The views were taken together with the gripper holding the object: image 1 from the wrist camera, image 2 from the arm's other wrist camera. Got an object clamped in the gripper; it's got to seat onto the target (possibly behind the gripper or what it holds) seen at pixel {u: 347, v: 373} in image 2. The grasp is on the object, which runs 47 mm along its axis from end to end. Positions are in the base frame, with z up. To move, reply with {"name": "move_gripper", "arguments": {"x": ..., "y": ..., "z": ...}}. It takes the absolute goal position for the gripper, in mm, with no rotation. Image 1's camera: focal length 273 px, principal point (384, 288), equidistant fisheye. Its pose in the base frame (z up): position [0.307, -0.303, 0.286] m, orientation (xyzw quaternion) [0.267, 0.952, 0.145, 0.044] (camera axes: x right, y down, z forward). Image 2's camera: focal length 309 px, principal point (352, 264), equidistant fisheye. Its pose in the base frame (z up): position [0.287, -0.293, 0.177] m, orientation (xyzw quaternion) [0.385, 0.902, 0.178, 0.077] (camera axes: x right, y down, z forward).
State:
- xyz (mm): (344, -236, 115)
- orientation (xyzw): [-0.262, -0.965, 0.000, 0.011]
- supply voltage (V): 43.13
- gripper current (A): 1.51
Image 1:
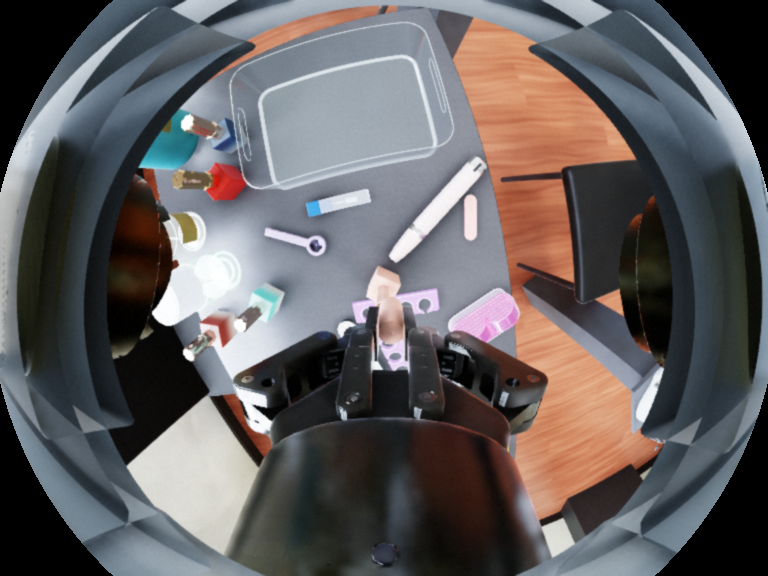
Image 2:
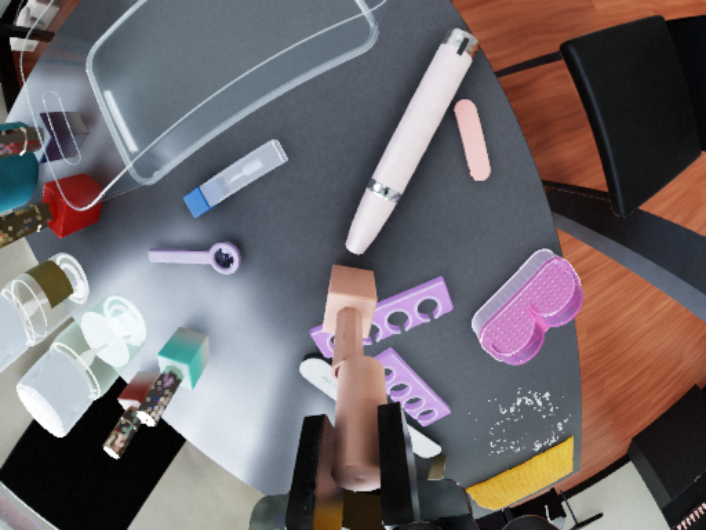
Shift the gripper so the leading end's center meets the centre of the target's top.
{"name": "move_gripper", "arguments": {"x": 351, "y": -238, "z": 111}}
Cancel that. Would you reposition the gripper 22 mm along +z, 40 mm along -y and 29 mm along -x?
{"name": "move_gripper", "arguments": {"x": 315, "y": -276, "z": 137}}
